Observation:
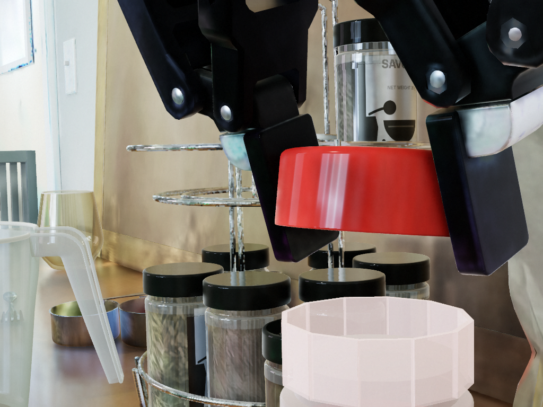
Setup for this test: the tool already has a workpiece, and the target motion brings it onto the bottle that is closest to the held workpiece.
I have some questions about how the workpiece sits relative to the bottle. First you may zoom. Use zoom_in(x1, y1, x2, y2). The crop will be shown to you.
zoom_in(223, 87, 543, 407)
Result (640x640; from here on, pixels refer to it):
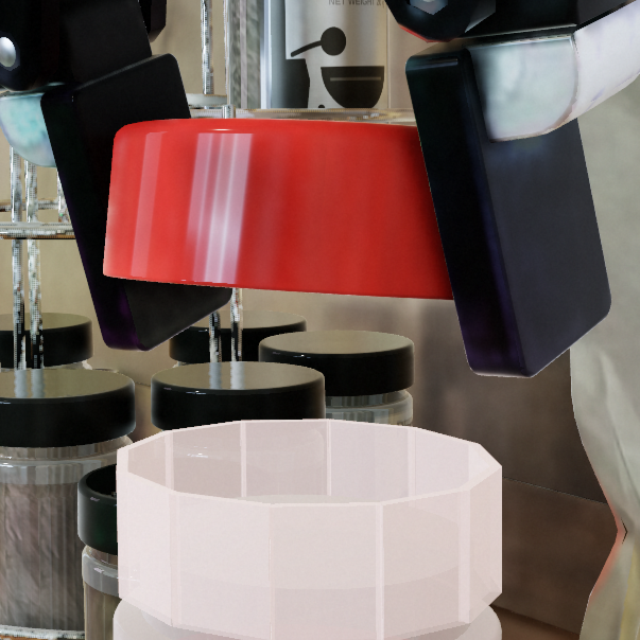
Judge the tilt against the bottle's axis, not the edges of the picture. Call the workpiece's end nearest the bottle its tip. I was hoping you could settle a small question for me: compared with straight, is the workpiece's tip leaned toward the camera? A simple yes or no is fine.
Yes
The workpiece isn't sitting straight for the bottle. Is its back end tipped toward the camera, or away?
Away
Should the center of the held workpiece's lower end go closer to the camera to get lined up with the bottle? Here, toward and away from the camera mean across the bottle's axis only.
yes
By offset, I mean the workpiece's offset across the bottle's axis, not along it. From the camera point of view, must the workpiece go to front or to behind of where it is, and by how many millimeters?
To front, 3.4 mm
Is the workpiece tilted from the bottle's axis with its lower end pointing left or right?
left
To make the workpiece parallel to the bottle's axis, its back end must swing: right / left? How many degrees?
4° left
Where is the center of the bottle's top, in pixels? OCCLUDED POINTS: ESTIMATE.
(303, 457)
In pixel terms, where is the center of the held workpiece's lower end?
(316, 288)
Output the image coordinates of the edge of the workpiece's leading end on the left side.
(103, 274)
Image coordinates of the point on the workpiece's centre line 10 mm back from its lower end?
(321, 209)
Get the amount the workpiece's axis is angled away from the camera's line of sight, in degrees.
89
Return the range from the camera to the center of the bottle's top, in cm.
19.8 cm
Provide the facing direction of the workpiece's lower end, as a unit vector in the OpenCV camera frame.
[-0.06, 1.00, 0.00]
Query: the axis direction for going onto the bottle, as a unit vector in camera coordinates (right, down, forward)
[0.02, 1.00, 0.08]
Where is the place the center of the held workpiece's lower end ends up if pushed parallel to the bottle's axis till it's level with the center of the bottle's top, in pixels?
(318, 451)
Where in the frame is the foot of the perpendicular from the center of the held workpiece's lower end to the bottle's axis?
(301, 291)
